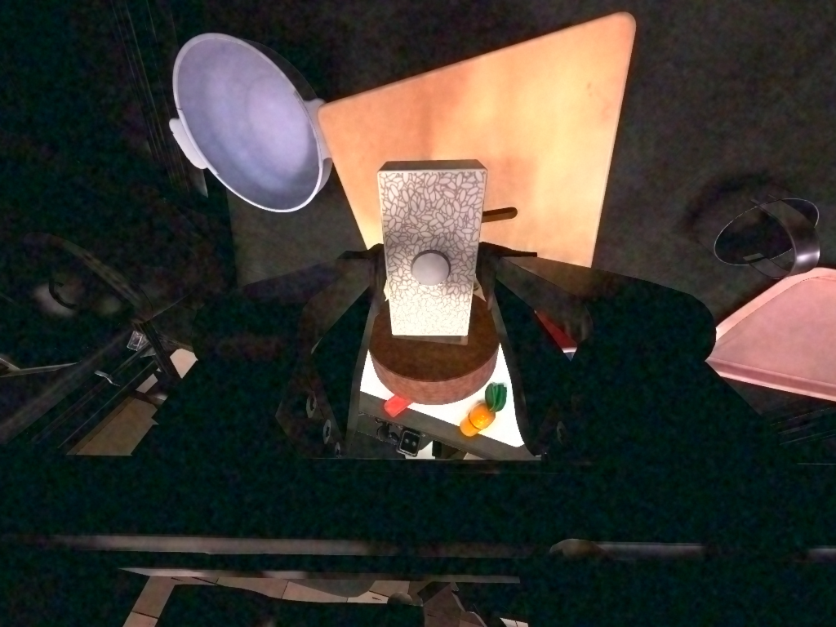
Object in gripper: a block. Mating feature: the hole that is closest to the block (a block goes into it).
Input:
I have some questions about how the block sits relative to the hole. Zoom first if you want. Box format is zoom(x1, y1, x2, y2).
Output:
zoom(300, 80, 710, 490)
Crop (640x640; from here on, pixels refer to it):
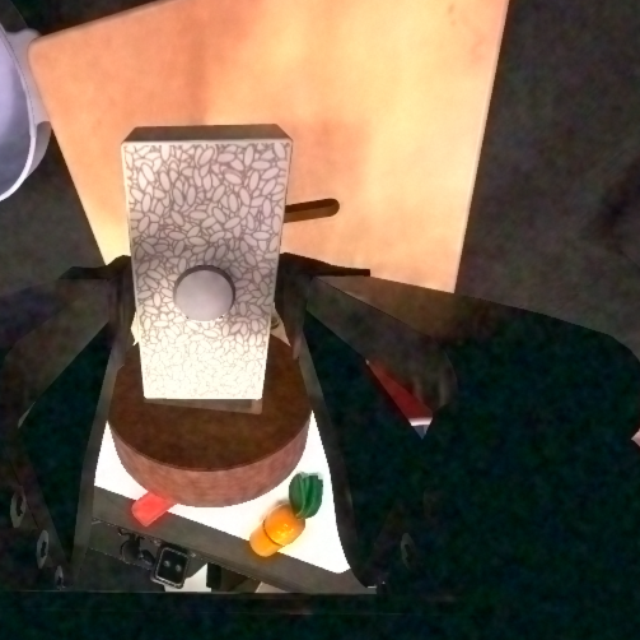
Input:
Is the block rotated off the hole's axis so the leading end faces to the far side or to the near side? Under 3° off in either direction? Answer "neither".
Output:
Near side
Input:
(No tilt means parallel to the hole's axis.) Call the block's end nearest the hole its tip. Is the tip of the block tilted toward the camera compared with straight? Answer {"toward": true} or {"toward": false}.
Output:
{"toward": true}
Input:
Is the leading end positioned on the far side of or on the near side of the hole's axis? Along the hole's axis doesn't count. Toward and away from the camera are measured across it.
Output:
Near side
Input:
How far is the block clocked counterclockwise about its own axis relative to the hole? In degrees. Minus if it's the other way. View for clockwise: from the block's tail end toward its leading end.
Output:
10
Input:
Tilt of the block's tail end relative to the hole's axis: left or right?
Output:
Right
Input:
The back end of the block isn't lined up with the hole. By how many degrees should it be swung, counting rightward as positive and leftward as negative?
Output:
-4°
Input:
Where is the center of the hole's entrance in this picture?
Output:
[206, 381]
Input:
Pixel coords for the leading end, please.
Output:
[202, 377]
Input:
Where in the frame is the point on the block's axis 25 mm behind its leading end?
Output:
[203, 308]
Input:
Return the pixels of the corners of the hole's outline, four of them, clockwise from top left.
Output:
[168, 358], [256, 365], [251, 408], [154, 398]
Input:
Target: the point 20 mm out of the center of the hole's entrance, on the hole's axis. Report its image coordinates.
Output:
[204, 341]
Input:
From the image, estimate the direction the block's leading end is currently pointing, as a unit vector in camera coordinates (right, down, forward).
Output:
[0.01, 0.81, 0.58]
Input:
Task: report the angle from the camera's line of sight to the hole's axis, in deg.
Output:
46°
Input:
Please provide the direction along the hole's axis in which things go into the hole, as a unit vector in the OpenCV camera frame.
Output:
[0.07, 0.74, 0.67]
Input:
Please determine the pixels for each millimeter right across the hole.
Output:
2.6
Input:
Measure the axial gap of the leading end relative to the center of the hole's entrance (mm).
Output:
21.9 mm
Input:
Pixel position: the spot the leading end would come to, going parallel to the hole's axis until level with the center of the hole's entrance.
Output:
[205, 422]
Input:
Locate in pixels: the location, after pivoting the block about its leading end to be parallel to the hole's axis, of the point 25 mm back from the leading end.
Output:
[198, 313]
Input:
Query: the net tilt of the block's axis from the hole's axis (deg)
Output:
7°
